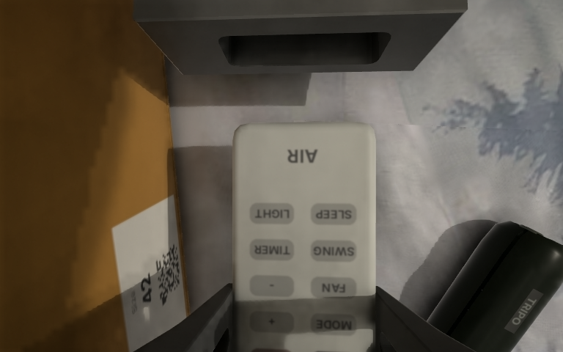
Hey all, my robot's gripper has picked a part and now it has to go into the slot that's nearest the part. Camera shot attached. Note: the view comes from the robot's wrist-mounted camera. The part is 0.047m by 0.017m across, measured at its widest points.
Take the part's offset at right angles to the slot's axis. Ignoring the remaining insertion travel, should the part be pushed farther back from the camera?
No.

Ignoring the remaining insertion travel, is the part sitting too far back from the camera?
Yes.

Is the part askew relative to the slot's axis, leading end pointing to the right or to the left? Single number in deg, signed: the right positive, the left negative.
0

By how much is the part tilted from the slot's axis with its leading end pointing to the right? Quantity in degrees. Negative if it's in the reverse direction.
0

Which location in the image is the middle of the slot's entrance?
(303, 51)

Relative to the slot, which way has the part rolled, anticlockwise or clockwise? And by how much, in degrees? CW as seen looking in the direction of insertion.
1 deg anticlockwise

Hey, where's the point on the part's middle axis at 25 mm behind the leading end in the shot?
(302, 196)

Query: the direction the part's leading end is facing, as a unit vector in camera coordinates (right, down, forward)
[0.00, -1.00, 0.00]

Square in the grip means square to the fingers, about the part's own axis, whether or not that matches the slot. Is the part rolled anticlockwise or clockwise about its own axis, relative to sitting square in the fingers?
Anticlockwise

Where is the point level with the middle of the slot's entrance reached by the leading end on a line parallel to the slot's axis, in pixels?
(302, 73)

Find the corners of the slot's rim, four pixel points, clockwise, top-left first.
(215, 36), (394, 31), (376, 64), (230, 67)

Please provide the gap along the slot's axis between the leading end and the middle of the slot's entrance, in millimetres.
18.4

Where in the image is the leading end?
(302, 124)

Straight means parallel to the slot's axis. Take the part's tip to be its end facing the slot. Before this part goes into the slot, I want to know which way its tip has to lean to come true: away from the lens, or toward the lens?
Away from the lens

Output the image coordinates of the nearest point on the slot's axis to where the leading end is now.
(303, 111)

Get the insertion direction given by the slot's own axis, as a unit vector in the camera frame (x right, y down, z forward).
[0.00, -1.00, 0.09]

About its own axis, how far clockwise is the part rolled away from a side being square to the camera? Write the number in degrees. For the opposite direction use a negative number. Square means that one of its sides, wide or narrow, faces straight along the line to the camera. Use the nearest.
0
